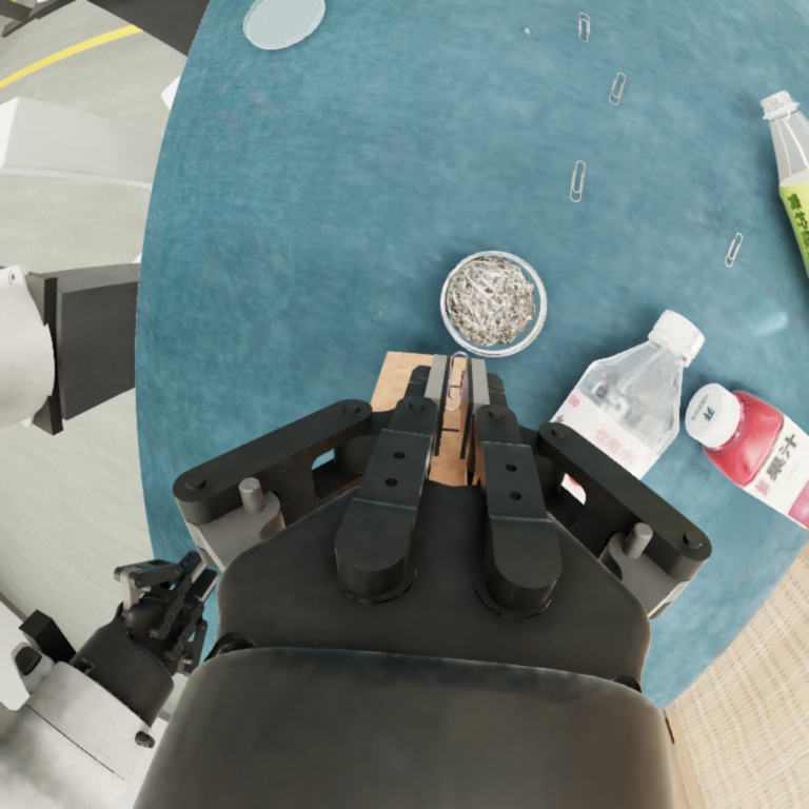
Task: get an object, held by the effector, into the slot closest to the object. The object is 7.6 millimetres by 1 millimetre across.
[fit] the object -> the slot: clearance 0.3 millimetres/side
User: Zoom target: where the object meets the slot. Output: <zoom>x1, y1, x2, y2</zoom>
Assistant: <zoom>410, 350, 520, 460</zoom>
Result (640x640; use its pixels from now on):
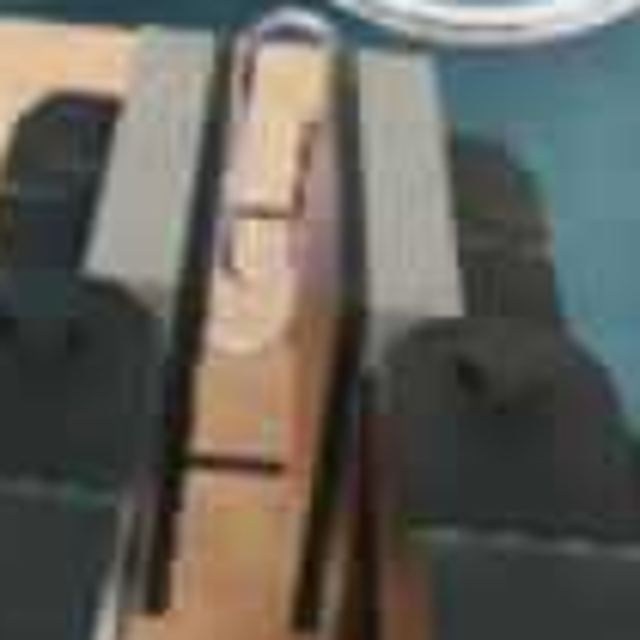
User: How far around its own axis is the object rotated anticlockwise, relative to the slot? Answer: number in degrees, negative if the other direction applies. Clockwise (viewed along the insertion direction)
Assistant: -0.1
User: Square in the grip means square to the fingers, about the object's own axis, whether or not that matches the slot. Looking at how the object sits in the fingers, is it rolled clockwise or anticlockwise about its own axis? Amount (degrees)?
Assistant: Anticlockwise, 0.8 deg
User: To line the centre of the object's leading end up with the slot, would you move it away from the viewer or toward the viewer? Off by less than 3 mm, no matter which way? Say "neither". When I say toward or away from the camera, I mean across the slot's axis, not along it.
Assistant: Toward
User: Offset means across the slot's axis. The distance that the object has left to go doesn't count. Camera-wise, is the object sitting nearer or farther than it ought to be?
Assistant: farther
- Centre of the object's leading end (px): x=244, y=355
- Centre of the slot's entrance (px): x=225, y=463
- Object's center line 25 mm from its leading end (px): x=283, y=60
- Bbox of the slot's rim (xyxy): [169, 451, 281, 475]
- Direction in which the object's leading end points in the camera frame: [-0.04, 0.80, 0.60]
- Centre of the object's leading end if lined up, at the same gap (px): x=233, y=396
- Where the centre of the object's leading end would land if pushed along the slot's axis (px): x=237, y=422
